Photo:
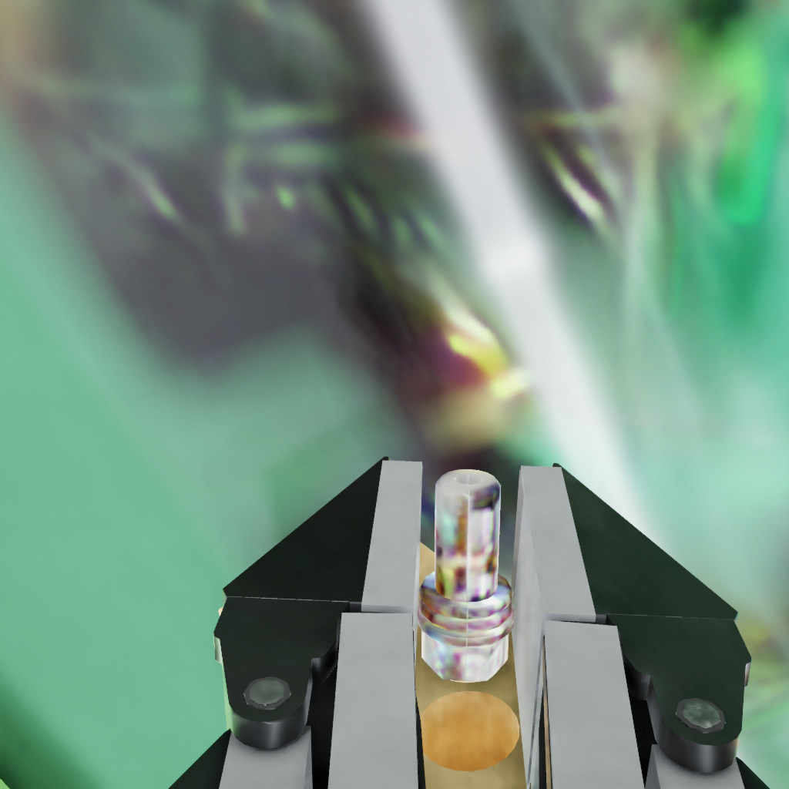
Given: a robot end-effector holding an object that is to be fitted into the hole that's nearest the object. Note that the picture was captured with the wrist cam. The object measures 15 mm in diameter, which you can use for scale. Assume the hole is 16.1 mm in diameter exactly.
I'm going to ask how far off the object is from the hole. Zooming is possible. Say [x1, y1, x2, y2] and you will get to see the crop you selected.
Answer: [180, 359, 610, 789]
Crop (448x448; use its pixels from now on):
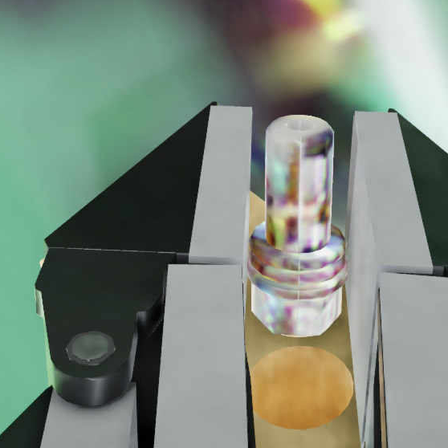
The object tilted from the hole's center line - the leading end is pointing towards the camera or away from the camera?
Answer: towards
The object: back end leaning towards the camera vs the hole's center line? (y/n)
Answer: no
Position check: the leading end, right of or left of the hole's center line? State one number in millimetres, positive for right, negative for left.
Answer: 0.4
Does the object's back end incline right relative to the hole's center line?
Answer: yes
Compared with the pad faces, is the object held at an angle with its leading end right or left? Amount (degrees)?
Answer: 1.3 degrees right
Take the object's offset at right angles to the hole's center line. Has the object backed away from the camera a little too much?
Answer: Yes
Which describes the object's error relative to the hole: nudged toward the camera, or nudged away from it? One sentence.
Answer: It's nudged away from the camera.
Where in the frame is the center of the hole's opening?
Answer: (299, 385)
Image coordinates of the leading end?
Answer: (296, 316)
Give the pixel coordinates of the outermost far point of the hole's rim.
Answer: (296, 345)
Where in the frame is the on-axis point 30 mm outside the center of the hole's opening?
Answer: (285, 227)
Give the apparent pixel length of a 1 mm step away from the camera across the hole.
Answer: 5.1
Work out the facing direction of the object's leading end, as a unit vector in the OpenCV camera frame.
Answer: [0.00, 0.96, 0.29]
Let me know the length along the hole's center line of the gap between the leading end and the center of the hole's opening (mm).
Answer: 9.5
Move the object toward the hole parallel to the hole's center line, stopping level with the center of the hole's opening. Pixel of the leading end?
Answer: (299, 362)
